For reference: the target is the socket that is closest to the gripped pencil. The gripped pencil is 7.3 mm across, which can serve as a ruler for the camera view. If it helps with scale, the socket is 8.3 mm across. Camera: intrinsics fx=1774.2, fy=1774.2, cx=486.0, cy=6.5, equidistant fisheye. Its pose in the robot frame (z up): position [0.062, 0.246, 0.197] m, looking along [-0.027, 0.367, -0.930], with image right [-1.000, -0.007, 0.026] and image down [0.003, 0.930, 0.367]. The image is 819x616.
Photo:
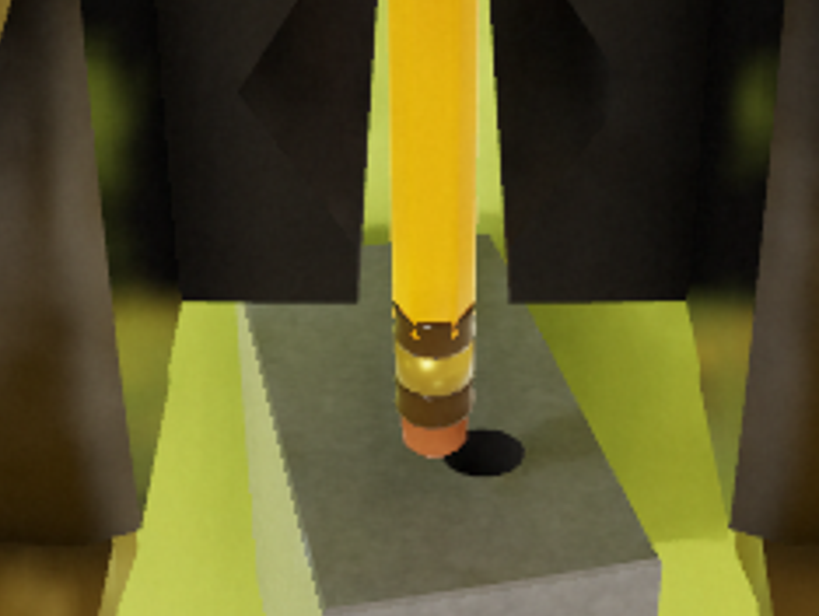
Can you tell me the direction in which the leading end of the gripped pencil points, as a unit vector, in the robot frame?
[0.00, 0.99, -0.15]
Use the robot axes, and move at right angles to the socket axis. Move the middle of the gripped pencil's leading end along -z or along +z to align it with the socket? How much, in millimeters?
-z, 6.4 mm
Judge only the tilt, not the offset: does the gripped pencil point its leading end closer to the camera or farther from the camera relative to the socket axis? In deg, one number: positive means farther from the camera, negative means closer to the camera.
9
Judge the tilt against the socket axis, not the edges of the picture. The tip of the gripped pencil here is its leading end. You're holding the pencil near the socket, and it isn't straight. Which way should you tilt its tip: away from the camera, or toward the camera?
toward
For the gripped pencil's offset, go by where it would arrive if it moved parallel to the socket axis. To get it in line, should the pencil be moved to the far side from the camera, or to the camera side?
To the far side from the camera, 6.5 mm.
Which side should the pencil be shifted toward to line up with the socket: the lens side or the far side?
the far side
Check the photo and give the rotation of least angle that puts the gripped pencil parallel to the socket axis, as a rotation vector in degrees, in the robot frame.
[9, 0, 0]
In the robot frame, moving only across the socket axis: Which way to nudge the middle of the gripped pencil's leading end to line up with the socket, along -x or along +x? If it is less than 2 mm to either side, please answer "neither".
-x
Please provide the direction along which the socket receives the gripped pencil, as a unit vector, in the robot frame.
[0.00, 1.00, 0.00]
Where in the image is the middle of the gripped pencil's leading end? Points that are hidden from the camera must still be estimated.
(434, 443)
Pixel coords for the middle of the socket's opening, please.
(483, 452)
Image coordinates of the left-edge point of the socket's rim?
(441, 452)
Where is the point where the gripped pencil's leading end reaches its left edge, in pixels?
(402, 443)
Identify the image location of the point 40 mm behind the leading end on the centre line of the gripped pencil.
(433, 90)
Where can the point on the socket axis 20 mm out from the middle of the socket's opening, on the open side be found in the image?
(484, 281)
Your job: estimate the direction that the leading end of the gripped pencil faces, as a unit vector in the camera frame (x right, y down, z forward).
[-0.01, 0.87, 0.50]
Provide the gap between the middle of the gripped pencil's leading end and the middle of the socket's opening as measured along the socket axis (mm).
5.7 mm
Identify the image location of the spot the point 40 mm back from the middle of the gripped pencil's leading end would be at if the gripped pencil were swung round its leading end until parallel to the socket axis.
(431, 57)
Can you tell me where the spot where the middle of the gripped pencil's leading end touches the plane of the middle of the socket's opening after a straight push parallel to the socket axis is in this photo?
(435, 491)
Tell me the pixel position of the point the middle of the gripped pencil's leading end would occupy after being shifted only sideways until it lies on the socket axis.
(483, 405)
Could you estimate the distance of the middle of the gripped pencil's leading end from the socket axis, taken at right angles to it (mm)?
8.0 mm
